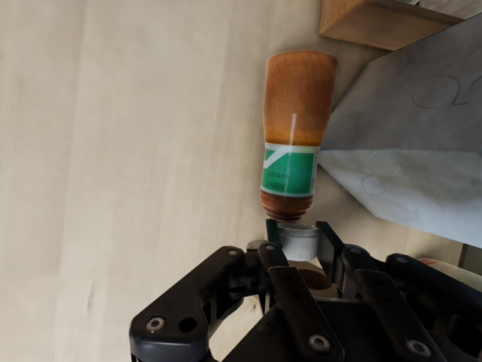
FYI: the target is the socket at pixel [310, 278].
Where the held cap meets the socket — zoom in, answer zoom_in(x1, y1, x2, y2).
zoom_in(240, 192, 410, 362)
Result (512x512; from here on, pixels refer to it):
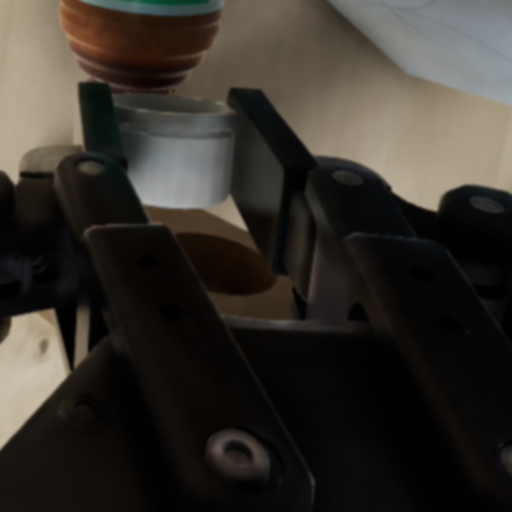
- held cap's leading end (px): (163, 192)
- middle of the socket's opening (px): (212, 261)
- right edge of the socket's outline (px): (277, 275)
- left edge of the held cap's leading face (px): (100, 184)
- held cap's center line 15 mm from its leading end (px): (166, 124)
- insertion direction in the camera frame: [-0.08, 0.99, 0.10]
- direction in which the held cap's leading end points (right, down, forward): [-0.05, 1.00, -0.03]
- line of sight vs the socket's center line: 65°
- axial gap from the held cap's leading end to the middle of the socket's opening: 22.7 mm
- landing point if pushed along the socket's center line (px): (153, 289)
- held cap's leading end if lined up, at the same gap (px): (222, 172)
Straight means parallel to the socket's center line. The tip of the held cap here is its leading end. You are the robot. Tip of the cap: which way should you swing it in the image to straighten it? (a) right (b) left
b
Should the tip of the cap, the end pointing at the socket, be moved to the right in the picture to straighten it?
No
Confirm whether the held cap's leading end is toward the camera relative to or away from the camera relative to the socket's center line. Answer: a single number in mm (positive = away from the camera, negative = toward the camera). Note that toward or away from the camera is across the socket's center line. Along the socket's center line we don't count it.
-19.9
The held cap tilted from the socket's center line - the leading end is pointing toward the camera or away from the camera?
toward
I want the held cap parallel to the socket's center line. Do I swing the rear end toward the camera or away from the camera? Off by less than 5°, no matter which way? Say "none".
toward
